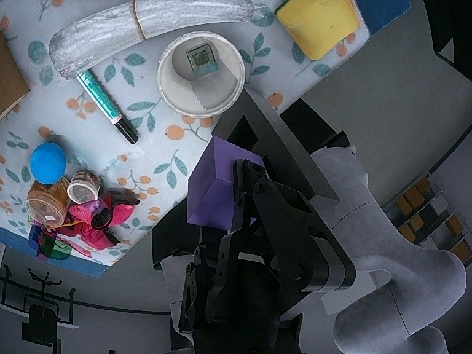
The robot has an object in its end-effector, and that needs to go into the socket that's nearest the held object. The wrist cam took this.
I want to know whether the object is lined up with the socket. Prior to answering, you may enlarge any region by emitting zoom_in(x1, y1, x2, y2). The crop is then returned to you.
zoom_in(160, 110, 320, 270)
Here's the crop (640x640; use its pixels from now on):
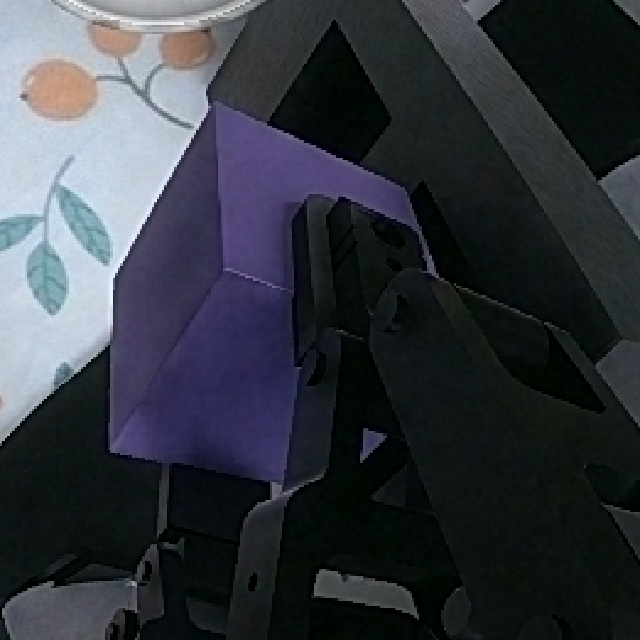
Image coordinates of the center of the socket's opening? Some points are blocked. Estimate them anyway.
x=391, y=343
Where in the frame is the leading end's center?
x=373, y=339
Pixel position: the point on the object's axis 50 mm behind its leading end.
x=158, y=274
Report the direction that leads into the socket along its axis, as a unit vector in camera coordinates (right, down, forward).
[0.83, 0.21, 0.52]
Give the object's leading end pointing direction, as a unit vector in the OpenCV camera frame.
[0.86, 0.28, 0.41]
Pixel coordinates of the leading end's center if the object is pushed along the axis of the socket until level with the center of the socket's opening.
x=391, y=342
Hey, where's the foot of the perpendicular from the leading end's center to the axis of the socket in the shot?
x=373, y=340
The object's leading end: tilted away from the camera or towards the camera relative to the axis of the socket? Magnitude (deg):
Towards, 7°
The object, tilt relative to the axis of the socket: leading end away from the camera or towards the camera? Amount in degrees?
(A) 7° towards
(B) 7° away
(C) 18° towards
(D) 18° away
A
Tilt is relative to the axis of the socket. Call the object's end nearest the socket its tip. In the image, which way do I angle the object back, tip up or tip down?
Tip up
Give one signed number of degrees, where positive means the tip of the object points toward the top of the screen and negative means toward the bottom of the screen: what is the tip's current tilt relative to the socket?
-4
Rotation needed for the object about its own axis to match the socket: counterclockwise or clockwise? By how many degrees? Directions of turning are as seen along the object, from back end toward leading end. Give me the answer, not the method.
Counterclockwise, 1°
